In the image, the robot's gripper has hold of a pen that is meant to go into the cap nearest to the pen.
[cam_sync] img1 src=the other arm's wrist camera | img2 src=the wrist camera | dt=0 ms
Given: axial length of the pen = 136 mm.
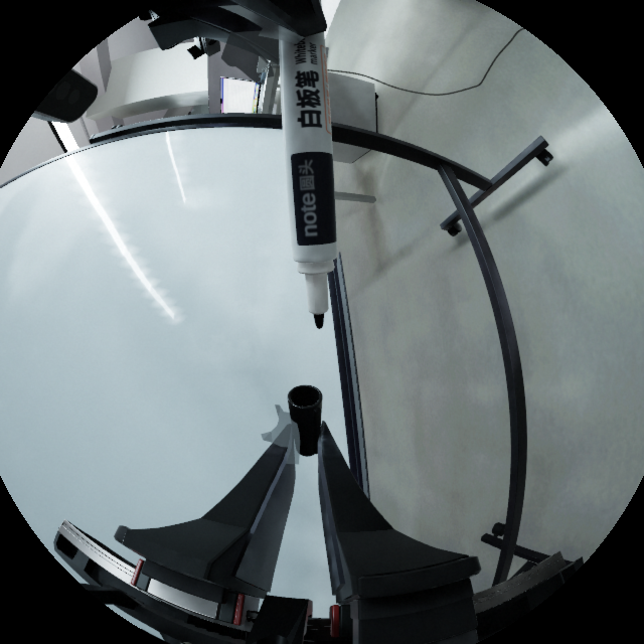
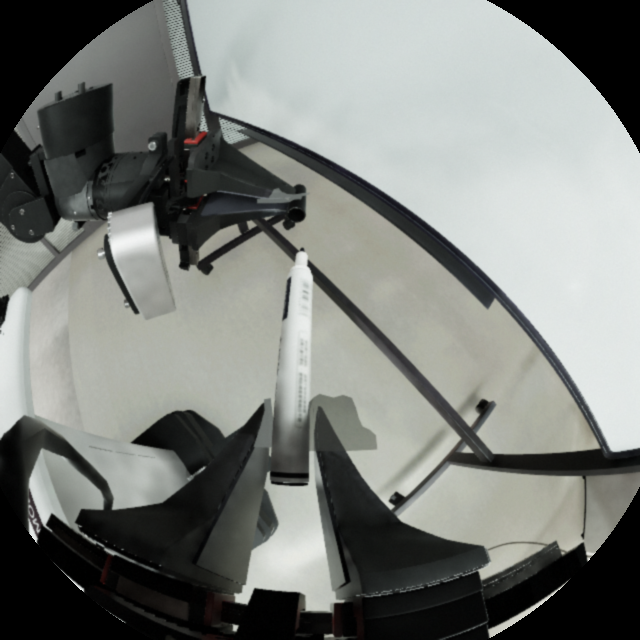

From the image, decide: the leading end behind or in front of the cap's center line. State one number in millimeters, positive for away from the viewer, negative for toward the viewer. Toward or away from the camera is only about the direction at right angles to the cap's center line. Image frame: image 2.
6.6
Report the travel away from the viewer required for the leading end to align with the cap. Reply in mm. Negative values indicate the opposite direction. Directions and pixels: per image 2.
-6.6
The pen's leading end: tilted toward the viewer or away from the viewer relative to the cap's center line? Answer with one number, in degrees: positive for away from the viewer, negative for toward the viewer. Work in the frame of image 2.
4
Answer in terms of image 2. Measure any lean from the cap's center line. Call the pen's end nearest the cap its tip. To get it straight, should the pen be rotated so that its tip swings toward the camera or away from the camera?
Toward the camera
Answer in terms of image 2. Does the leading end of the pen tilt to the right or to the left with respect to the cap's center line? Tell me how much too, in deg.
0 degrees
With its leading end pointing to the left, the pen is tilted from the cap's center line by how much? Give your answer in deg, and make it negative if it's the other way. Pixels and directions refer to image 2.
0
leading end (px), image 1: (319, 328)
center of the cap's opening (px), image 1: (304, 395)
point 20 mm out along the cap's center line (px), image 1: (303, 354)
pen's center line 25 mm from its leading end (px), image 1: (315, 262)
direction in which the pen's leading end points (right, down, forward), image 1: [0.05, 0.89, 0.45]
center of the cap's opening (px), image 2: (295, 215)
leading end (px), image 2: (302, 247)
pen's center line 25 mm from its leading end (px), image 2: (300, 274)
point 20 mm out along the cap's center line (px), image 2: (293, 233)
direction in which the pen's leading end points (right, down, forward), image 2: [0.00, -0.83, 0.55]
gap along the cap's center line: 26.8 mm
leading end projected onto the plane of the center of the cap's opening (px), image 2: (304, 223)
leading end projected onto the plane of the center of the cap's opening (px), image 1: (318, 383)
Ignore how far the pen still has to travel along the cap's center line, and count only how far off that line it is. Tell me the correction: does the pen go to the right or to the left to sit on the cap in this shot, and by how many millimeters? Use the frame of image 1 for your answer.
To the left, 5.9 millimeters
